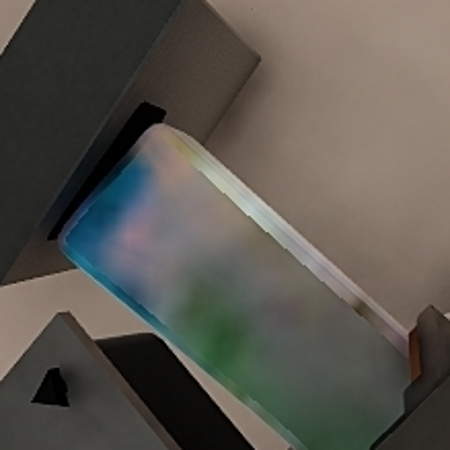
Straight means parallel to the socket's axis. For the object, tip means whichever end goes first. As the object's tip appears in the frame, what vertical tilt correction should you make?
Tip tilted down
